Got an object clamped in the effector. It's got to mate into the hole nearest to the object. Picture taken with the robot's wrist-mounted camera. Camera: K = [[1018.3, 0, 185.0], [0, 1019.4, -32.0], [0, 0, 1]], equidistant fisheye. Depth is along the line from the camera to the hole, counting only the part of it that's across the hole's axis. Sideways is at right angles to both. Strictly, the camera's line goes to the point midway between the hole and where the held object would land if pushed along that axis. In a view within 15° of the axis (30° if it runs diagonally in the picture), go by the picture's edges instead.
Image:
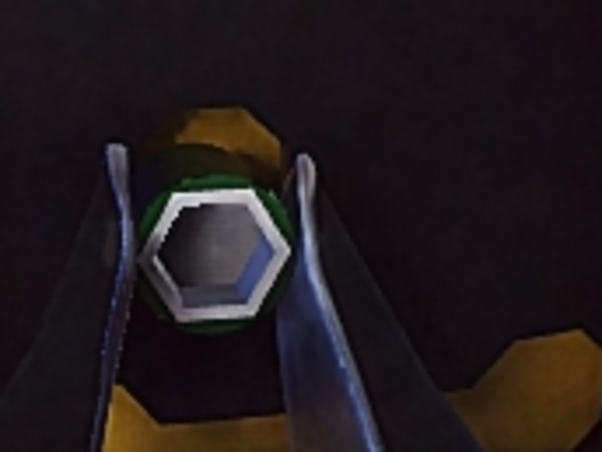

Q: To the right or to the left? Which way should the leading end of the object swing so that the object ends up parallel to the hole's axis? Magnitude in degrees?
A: 0 deg

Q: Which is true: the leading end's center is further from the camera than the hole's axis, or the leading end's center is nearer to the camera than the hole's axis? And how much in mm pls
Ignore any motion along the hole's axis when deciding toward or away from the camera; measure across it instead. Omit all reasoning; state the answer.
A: further, 2 mm

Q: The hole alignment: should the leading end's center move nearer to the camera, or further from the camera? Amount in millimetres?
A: nearer, 2 mm

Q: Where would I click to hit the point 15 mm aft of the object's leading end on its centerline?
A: [205, 238]

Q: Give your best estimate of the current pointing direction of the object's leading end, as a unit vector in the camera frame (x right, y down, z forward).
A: [-0.12, 0.00, 0.99]

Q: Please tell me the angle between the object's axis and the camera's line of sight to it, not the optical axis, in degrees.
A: 15 deg

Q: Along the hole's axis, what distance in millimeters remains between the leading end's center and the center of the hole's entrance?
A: 1 mm

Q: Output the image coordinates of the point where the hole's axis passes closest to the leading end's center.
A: [211, 187]

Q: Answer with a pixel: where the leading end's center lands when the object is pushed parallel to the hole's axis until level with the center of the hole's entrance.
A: [190, 211]
